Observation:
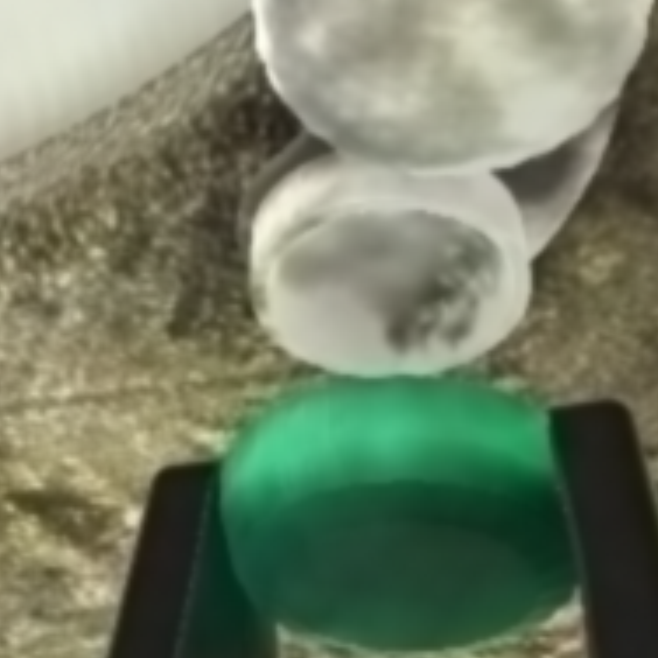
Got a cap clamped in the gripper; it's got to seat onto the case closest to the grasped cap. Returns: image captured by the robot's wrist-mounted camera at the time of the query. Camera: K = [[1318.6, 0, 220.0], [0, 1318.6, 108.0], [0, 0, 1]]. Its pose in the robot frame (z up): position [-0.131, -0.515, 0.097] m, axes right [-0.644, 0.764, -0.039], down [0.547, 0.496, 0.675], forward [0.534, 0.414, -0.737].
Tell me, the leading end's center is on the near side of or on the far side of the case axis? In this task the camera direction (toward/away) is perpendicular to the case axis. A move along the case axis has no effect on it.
Far side

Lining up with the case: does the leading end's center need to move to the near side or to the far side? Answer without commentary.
Near side

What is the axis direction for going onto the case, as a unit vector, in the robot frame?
[0.00, 0.00, -1.00]

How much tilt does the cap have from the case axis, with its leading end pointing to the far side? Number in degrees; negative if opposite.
0.2

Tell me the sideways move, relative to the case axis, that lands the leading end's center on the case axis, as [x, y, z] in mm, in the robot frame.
[-2.6, -2.6, 0.0]

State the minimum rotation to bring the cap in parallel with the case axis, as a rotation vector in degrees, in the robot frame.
[-1, -1, 0]

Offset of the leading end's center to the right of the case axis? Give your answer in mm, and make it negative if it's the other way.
-0.2

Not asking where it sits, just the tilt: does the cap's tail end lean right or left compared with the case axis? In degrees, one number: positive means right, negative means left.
-1.1

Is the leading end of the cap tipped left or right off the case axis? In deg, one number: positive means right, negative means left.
1.1

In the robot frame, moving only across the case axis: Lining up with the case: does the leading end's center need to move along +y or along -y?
-y

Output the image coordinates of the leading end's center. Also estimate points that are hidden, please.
(400, 481)

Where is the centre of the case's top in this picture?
(389, 295)

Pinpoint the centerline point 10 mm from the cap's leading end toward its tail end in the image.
(405, 587)

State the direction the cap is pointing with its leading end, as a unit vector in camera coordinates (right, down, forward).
[0.06, -0.67, 0.74]

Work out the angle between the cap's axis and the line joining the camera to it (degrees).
58.0

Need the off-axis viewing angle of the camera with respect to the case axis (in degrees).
50.6

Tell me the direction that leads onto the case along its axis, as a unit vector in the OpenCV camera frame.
[0.04, -0.67, 0.74]

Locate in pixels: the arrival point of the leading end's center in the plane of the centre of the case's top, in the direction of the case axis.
(389, 319)

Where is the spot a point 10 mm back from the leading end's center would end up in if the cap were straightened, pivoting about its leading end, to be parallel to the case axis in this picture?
(408, 587)
